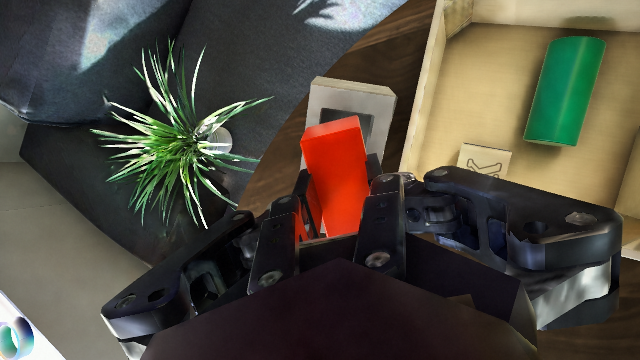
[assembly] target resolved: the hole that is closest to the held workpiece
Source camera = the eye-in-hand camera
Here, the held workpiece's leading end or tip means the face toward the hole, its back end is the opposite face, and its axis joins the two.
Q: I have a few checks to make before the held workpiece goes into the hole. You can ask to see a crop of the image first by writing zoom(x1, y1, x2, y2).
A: zoom(210, 80, 440, 310)
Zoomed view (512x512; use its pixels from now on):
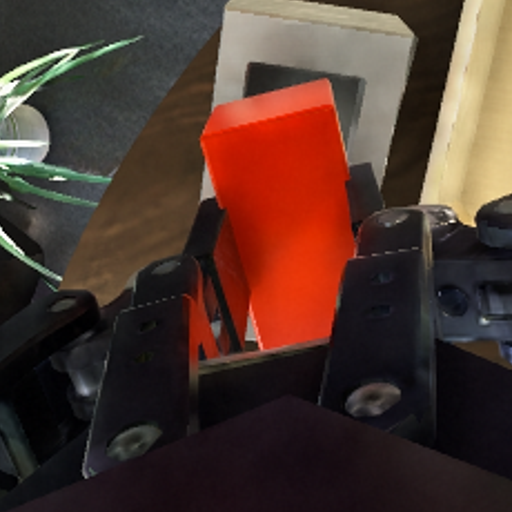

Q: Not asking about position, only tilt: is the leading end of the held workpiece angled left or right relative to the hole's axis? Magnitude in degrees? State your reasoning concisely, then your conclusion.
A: Leading end at (298, 203)
20 mm back along its center line: (296, 233)
If it were straight, that would be at (297, 233)
The difference has a component of 0.7 px left
At about 4.32 px/mm, that's 0.7 / 4.32 = 0.2 mm
Its back end leans asin(0.2 / 20) = 1° that way, so its leading end points right
Answer: right, 1 deg

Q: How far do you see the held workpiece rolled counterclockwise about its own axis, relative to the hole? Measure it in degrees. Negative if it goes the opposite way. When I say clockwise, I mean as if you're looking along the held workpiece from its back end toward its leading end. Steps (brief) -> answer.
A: Across its leading end, its midline runs from (243, 215) to (354, 191)
Matched to the hole, that would run from (242, 194) to (354, 212)
So it's rolled about 23° counterclockwise
Answer: 23

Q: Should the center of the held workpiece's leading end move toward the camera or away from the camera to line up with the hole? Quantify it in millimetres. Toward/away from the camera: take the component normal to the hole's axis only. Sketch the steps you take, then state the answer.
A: Leading end at (298, 203), hole at (288, 182)
Gap along the axis ≈ 10.8 mm
Pushed straight in, it lands at (298, 189)
Its miss has a component of 6.8 px away from the camera
Scale that way ≈ 3.52 px/mm
Offset = 6.8 / 3.52 = 1.9 mm
Answer: toward, 1.9 mm

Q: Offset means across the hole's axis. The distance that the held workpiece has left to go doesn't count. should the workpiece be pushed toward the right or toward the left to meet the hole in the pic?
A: toward the left

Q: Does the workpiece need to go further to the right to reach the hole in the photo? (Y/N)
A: N

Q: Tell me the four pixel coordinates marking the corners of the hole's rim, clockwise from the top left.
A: (247, 60), (367, 78), (324, 292), (217, 275)

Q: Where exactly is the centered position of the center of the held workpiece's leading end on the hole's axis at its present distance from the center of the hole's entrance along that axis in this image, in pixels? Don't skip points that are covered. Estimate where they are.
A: (287, 196)
